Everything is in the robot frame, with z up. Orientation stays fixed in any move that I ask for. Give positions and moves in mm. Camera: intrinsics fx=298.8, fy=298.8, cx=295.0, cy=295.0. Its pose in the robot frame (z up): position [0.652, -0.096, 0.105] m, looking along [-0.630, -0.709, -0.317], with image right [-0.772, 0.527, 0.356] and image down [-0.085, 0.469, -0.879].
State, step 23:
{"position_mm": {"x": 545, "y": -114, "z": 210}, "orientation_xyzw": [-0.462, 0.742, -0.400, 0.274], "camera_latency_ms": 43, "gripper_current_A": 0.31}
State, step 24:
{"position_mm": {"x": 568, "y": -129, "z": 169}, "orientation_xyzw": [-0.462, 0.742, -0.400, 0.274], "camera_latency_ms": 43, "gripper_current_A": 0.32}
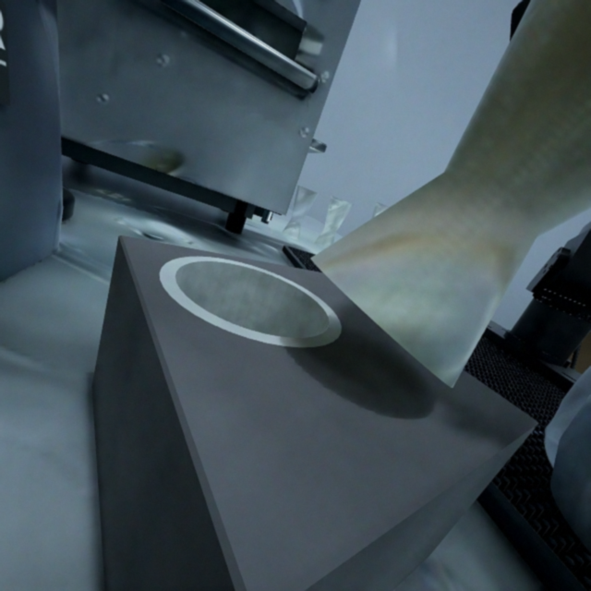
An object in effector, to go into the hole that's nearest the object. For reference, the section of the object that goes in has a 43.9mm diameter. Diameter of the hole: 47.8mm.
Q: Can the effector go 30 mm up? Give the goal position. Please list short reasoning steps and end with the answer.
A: Now at {"x": 568, "y": -129, "z": 169}
Move by {"x": 0, "y": 0, "z": 30}
x: 568 + 0 = 568
y: -129 + 0 = -129
z: 169 + 30 = 199
Answer: {"x": 568, "y": -129, "z": 199}

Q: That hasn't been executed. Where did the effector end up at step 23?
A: {"x": 545, "y": -114, "z": 210}
